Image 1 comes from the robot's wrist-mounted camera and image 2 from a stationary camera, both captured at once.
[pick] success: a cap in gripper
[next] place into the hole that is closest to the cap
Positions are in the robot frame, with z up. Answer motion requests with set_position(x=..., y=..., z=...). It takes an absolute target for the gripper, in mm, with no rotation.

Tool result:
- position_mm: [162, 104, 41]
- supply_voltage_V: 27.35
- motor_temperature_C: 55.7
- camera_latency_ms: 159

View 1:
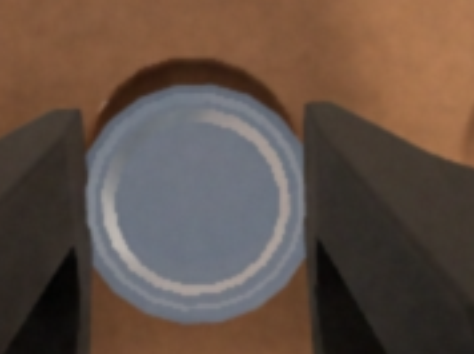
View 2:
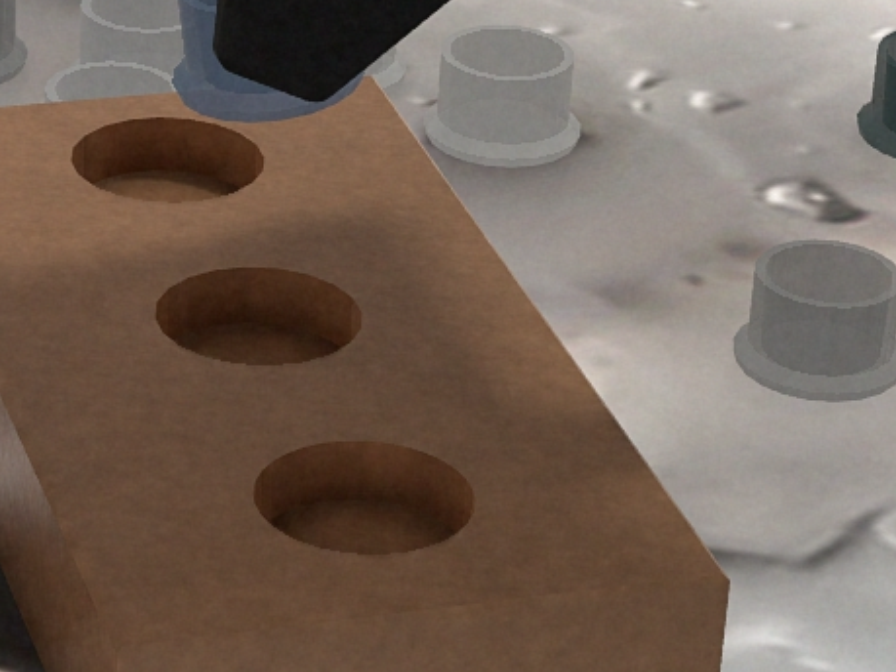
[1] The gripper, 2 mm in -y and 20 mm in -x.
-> set_position(x=142, y=102, z=41)
